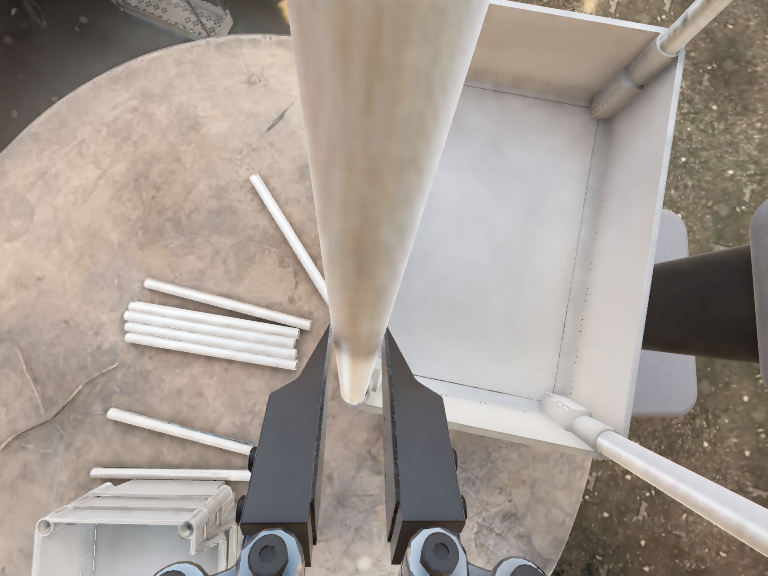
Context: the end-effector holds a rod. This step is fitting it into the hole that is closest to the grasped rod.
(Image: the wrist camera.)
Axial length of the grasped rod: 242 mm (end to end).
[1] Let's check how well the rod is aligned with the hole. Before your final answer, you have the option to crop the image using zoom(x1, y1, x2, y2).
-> zoom(300, 350, 410, 460)
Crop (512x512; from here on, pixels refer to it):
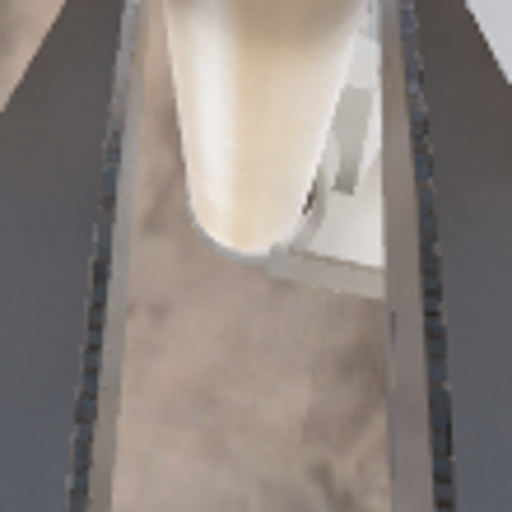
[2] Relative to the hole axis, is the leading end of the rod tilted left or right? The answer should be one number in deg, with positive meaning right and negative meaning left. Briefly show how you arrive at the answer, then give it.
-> Leading end at (248, 189)
50 mm back along its center line: (254, 121)
If it were straight, that would be at (199, 283)
The difference has a component of 50.9 px right
At about 10.4 px/mm, that's 50.9 / 10.4 = 4.9 mm
Its back end leans asin(4.9 / 50) = 6° that way, so its leading end points left
Answer: -6
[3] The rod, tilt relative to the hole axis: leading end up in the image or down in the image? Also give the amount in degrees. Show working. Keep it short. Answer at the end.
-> Leading end at (248, 189)
50 mm back along its center line: (254, 121)
If it were straight, that would be at (199, 283)
The difference has a component of 156.7 px up in the image
At about 10.6 px/mm, that's 156.7 / 10.6 = 14.8 mm
Its back end leans asin(14.8 / 50) = 17° that way, so its leading end points down in the image
Answer: 17 degrees down
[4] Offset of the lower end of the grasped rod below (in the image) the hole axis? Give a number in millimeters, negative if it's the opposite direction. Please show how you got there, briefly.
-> Leading end at (248, 189), hole at (256, 195)
Gap along the axis ≈ 13.2 mm
Pushed straight in, it lands at (258, 171)
Its miss has a component of 23.4 px up in the image
Scale that way ≈ 7.9 px/mm
Offset = 23.4 / 7.9 = 3.0 mm
Answer: -3.0
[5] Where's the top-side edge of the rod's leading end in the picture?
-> (248, 130)
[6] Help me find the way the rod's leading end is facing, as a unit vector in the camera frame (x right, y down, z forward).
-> [-0.08, 0.37, 0.93]
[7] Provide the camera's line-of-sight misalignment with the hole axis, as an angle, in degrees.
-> 11
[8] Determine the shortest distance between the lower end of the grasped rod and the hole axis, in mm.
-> 3.0
